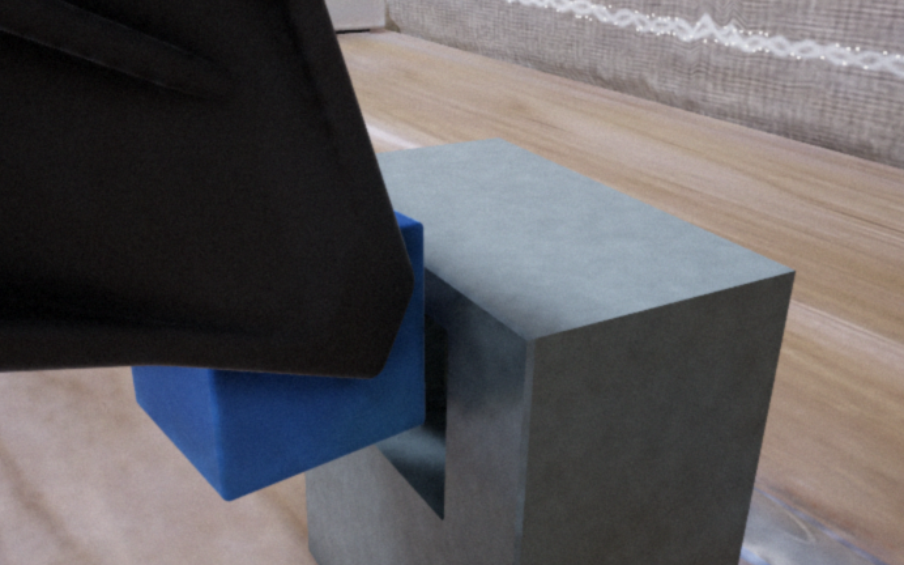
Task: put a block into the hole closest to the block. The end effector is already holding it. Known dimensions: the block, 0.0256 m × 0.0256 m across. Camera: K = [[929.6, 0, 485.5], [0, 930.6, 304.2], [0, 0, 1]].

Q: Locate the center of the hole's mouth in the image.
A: (394,382)
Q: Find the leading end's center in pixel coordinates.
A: (365,292)
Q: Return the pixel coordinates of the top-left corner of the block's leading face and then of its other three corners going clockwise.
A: (308,166), (426,222), (427,425), (318,346)
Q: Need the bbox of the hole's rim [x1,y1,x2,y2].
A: [349, 252, 448, 522]
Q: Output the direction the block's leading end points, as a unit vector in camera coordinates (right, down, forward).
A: [0.78, -0.25, 0.58]
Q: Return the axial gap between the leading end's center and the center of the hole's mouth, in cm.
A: 0.41
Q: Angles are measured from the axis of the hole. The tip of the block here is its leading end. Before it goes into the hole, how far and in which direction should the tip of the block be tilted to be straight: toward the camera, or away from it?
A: 6° toward the camera
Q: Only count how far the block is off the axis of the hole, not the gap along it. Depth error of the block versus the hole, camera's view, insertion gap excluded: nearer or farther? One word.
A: nearer
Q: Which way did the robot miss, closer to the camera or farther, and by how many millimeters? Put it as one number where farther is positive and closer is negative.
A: -7.3 mm
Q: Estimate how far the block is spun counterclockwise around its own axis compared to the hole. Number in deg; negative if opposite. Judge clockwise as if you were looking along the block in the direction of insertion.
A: 1
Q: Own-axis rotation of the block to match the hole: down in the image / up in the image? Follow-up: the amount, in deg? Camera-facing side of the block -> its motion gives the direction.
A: 1° down
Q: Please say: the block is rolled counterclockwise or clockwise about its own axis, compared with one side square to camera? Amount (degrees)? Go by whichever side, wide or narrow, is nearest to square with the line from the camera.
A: 28° clockwise
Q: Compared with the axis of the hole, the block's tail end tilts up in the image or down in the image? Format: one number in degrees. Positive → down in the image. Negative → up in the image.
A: 4
